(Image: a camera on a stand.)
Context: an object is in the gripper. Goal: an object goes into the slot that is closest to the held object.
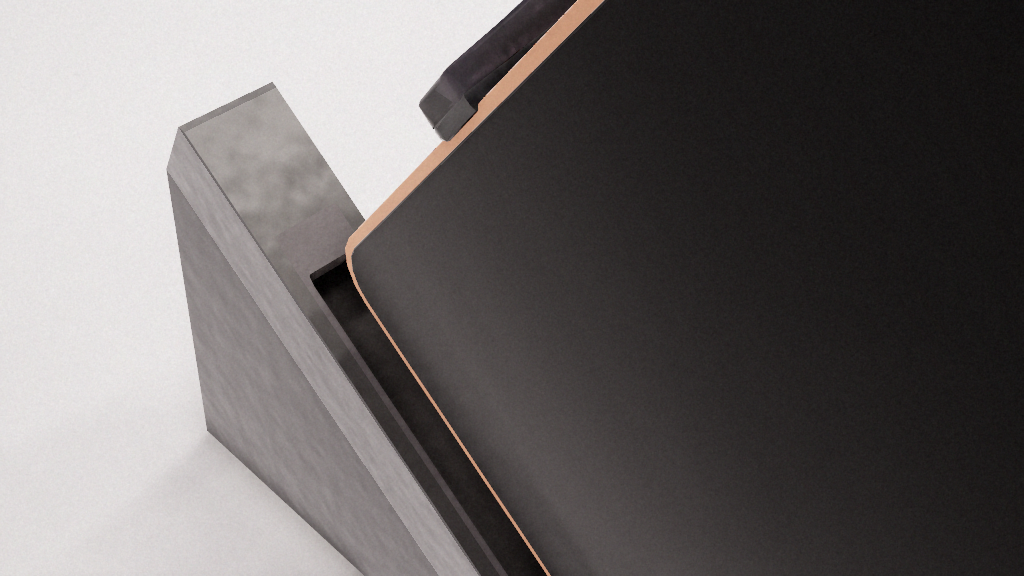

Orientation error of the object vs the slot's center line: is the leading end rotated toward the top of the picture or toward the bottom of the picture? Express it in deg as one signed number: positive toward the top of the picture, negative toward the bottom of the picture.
1
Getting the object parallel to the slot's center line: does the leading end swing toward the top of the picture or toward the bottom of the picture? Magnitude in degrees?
Down, 1°
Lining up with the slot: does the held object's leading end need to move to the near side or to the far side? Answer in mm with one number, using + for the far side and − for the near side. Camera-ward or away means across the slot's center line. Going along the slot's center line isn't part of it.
-1.7
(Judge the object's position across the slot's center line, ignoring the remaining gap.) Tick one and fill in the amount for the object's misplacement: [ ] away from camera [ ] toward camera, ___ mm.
Away from camera, 1.7 mm
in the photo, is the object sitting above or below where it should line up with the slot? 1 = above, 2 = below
1
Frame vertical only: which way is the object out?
Toward the top
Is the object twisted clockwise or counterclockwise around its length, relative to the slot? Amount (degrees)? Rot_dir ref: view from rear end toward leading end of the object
0°
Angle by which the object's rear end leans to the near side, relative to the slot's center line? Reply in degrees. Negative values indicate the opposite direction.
-1
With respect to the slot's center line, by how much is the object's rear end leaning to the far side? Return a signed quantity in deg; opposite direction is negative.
1
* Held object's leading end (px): (476, 426)
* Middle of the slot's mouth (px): (453, 442)
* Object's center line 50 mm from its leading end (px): (621, 378)
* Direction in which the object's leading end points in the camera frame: [-0.41, 0.24, 0.88]
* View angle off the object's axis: 23°
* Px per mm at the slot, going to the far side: 5.3
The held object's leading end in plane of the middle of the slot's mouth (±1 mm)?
No
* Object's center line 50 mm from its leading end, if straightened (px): (615, 374)
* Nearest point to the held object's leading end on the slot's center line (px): (469, 436)
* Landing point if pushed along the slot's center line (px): (459, 432)
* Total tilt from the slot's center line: 1°
